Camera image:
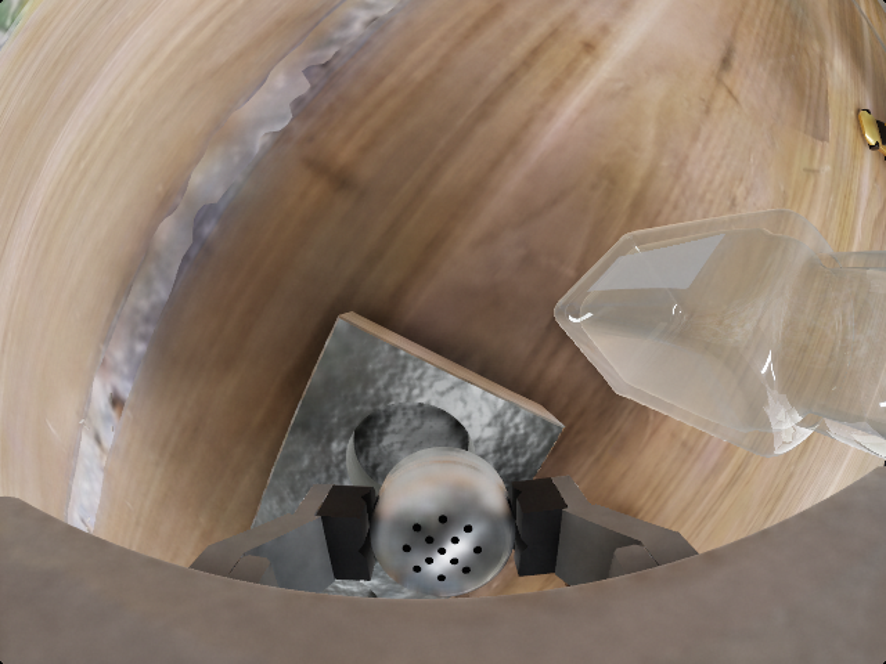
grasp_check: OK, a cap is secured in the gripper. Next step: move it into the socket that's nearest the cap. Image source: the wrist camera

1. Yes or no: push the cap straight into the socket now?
No. Swing the cap's back end 4.4 degrees right and 9.2 degrees farther from the camera, pivoting on its leading end. Shift the cap 0.73 cm left and 1.04 cm closer to the camera. Then slide it straight in.
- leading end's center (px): (443, 507)
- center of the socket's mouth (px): (410, 463)
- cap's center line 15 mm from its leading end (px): (442, 534)
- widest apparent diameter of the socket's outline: 130 px
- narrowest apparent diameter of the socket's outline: 115 px
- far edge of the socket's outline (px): (415, 517)
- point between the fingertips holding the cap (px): (442, 506)
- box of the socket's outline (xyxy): [346, 402, 475, 517]
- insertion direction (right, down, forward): [-0.07, -0.10, 0.99]
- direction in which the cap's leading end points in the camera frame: [0.01, 0.05, 1.00]
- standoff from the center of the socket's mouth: 0.60 cm
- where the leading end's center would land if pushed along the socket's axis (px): (441, 496)
